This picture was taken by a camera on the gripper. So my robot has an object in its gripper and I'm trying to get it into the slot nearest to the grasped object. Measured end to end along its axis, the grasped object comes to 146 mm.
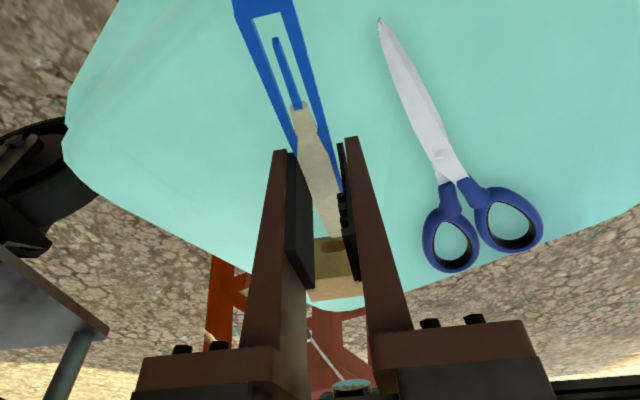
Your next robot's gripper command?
Tilt the object's tail end 5° right and 5° to the far side, pivoting on its leading end. Move the object 5 mm left and 5 mm to the near side. Then slide it straight in.
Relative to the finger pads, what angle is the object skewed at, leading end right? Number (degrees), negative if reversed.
0
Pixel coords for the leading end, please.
(341, 233)
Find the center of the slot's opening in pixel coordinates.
(333, 246)
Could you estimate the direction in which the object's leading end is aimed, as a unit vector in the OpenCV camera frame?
[0.18, 0.43, 0.88]
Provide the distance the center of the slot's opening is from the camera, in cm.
17.2 cm
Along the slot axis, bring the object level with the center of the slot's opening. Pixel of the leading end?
(341, 235)
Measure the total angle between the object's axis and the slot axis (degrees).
7°
